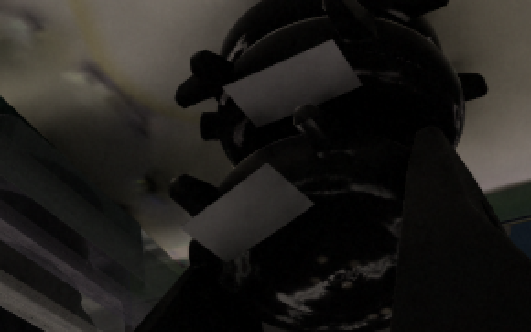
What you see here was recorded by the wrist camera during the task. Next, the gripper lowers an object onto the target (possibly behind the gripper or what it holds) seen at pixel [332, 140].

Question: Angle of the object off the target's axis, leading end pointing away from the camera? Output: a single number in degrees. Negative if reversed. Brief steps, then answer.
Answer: Leading end at (333, 222)
10 mm back along its center line: (334, 263)
If it were straight, that would be at (335, 270)
The difference has a component of 6.0 px toward the camera
At about 2.96 px/mm, that's 6.0 / 2.96 = 2.0 mm
Its back end leans asin(2.0 / 10) = 12° that way, so its leading end points away from the camera
Final answer: 12

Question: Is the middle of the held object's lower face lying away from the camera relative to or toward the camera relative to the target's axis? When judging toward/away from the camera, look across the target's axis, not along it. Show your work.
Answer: Leading end at (333, 222), target at (332, 140)
Gap along the axis ≈ 8.9 mm
Pushed straight on, it lands at (331, 183)
Its miss has a component of 42.8 px away from the camera
Scale that way ≈ 3.45 px/mm
Offset = 42.8 / 3.45 = 12.4 mm
Final answer: away
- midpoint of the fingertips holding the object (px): (327, 215)
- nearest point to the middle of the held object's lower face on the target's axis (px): (334, 180)
